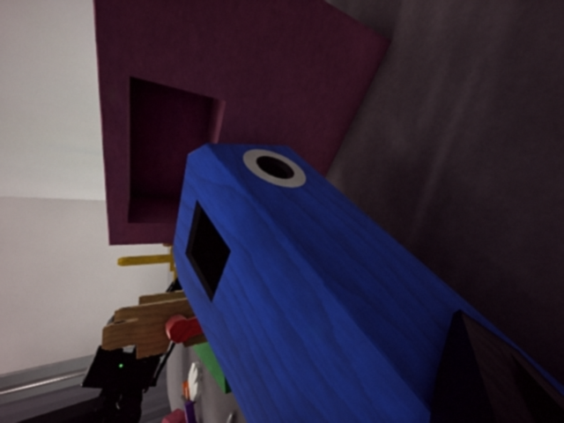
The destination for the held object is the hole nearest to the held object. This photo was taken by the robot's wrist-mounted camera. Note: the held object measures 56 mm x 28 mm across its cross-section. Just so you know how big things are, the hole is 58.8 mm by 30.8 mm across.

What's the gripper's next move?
Tilt the held object's rear end 14 deg left and 10 deg to the near side, pivoting on its leading end. Move the held object 12.7 mm left and 4.1 mm to the near side. Then guide it straight in.

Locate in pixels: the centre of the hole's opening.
(172, 167)

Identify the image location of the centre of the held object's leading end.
(218, 203)

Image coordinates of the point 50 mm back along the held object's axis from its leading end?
(306, 325)

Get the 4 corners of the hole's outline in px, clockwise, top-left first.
(126, 75), (225, 101), (201, 223), (127, 223)

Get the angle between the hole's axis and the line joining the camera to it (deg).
29 deg

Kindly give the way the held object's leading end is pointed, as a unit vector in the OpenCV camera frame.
[-0.59, -0.65, 0.48]

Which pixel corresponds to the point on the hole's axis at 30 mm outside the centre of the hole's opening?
(179, 213)

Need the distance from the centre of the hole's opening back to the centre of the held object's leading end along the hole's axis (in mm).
23.6 mm

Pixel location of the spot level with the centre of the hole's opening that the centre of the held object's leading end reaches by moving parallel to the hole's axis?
(207, 170)

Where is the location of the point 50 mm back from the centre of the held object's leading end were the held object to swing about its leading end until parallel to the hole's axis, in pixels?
(264, 339)

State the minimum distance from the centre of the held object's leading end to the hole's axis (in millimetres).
13.3 mm
